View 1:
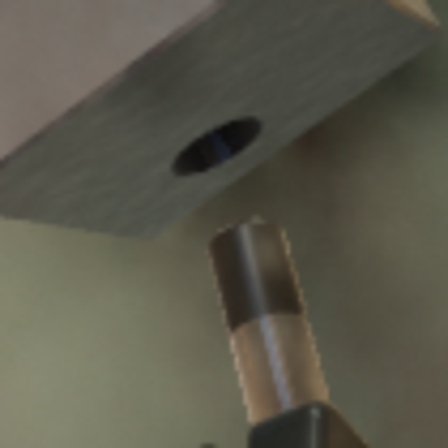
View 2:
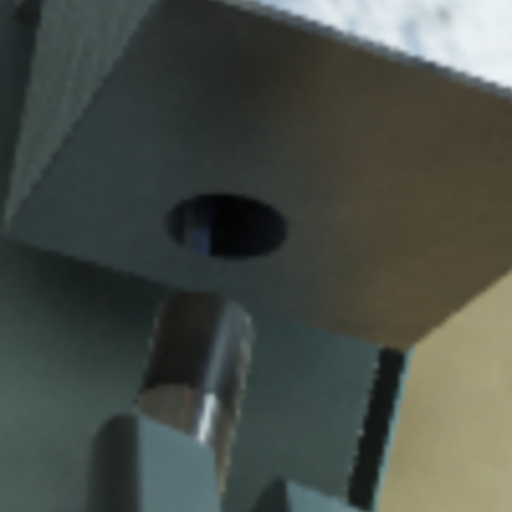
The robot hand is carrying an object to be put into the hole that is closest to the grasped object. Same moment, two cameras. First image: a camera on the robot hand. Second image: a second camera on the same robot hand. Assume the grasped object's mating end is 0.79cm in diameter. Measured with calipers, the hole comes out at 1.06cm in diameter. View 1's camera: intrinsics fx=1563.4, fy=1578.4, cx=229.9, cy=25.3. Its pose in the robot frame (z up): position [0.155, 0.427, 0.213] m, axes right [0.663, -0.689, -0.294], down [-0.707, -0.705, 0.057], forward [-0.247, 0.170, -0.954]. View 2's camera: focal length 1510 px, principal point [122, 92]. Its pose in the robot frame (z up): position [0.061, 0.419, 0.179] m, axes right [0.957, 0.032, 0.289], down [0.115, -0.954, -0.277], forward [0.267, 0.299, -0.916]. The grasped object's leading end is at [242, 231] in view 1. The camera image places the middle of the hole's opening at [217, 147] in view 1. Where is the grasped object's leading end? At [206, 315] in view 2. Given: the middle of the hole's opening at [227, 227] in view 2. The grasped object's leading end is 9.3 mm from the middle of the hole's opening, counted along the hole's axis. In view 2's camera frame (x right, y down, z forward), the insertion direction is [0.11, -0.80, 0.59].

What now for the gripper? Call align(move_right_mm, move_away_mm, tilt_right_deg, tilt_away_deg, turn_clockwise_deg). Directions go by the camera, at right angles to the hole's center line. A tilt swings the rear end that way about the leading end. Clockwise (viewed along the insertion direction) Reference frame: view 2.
align(1.1, 1.5, 6, 13, 0)
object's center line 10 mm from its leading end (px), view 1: [267, 325]
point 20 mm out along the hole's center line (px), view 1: [309, 317]
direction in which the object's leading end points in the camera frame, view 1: [-0.24, -0.84, 0.48]
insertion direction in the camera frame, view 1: [-0.46, -0.80, 0.39]
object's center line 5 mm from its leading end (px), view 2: [196, 363]
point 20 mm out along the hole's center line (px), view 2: [209, 447]
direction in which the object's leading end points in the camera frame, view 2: [0.21, -0.64, 0.74]
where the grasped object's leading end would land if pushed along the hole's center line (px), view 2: [215, 217]
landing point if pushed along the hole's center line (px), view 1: [201, 154]
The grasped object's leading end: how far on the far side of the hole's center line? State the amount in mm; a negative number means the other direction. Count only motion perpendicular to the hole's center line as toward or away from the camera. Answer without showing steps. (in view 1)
0
